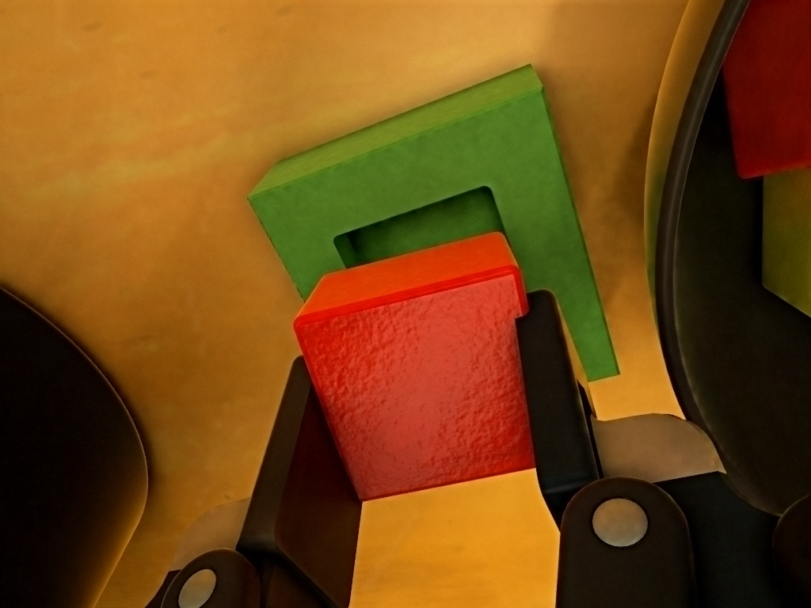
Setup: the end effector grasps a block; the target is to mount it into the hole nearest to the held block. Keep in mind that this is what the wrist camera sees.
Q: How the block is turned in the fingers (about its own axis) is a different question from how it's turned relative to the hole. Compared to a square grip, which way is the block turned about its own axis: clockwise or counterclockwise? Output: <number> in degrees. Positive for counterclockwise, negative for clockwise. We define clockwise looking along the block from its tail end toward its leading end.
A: -5
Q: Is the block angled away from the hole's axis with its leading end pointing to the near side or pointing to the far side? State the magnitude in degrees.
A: Far side, 12°
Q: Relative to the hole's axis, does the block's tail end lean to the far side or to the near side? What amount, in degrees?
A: Near side, 12°
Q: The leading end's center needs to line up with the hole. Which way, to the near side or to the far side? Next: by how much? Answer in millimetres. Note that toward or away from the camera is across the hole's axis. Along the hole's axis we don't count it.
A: 0 mm
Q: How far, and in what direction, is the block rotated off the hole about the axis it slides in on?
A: 6 degrees clockwise
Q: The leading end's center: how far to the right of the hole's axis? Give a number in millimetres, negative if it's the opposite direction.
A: 0
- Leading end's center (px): (432, 335)
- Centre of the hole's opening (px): (435, 280)
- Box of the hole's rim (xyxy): [330, 183, 535, 360]
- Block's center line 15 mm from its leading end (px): (431, 367)
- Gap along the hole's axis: 22 mm
